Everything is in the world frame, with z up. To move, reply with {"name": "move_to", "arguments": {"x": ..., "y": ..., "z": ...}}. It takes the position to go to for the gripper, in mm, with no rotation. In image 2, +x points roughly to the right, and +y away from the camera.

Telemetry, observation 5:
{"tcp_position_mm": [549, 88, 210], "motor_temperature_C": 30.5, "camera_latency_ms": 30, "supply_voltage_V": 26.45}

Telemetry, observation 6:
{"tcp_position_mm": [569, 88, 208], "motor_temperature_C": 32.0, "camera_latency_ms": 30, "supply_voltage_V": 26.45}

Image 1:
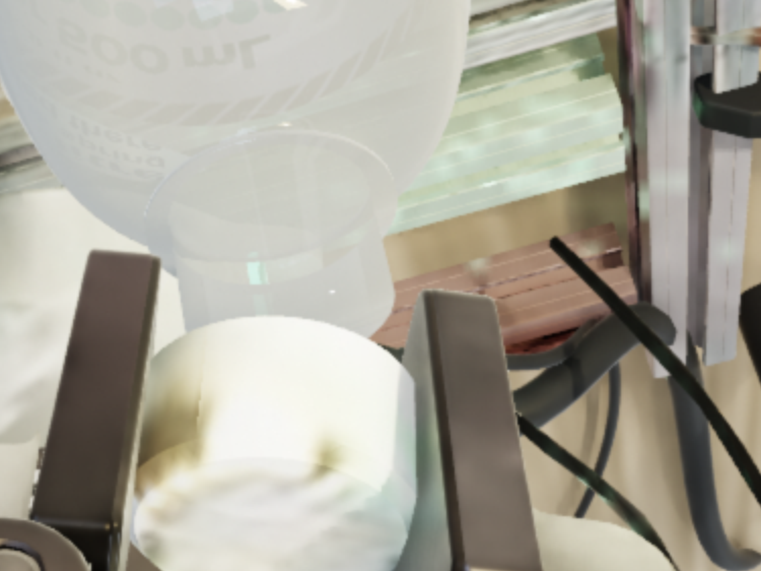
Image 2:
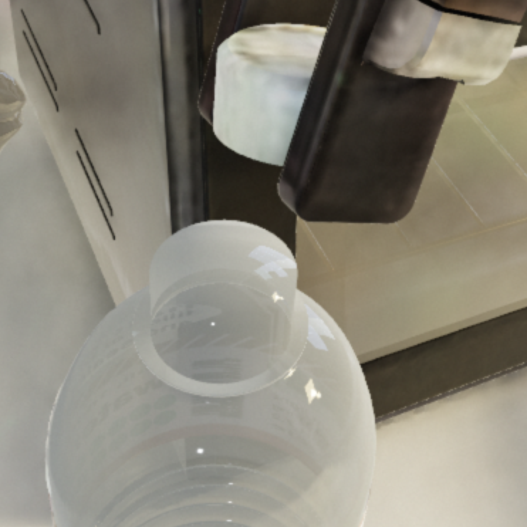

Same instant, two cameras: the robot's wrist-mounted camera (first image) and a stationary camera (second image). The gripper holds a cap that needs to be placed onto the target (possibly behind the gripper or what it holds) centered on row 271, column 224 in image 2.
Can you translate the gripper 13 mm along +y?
{"name": "move_to", "arguments": {"x": 569, "y": 101, "z": 208}}

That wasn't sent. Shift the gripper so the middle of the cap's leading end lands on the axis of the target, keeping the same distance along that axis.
{"name": "move_to", "arguments": {"x": 561, "y": 74, "z": 208}}

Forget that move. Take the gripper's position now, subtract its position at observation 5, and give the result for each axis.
[20, 0, -2]
